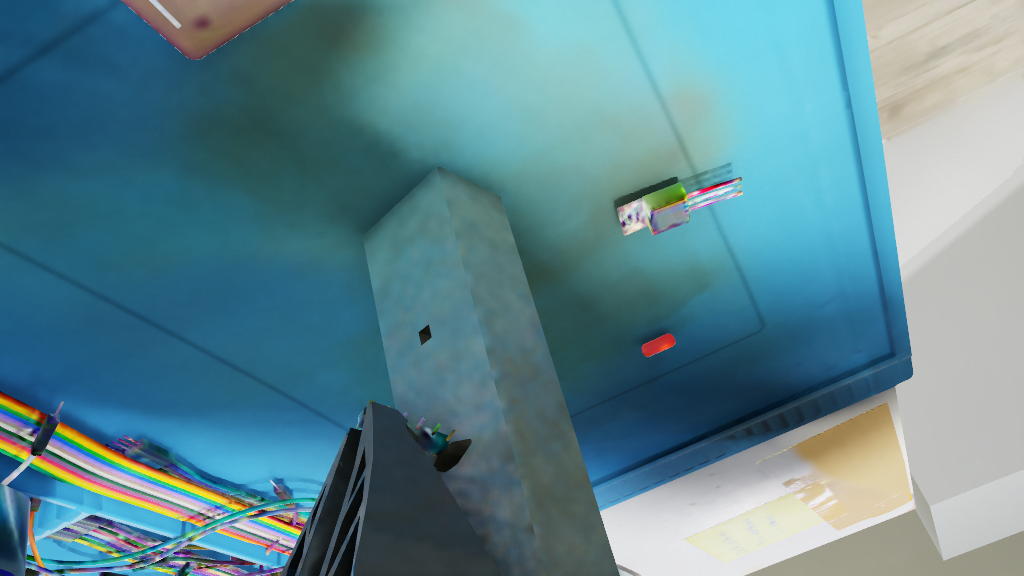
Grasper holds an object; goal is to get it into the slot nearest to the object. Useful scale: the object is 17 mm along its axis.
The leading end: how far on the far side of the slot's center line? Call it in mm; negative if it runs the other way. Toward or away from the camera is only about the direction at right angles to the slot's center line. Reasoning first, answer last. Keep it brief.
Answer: Leading end at x=448, y=445, slot at x=451, y=455
Gap along the axis ≈ 0.6 mm
Pushed straight in, it lands at x=451, y=445
Its miss has a component of 2.2 px further from the camera
Scale that way ≈ 3.92 px/mm
Offset = 2.2 / 3.92 = 0.6 mm
Answer: 0.6
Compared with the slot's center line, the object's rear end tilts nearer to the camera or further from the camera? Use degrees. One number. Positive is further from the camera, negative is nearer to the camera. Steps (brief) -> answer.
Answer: If it were straight, the object would be seen about 48° from end-on
It's seen about 63° from end-on
Its rear end leans 63 - 48 = 15° further from the camera, so its leading end points nearer to the camera
Answer: 15
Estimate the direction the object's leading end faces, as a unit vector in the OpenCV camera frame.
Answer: [0.80, 0.39, 0.46]
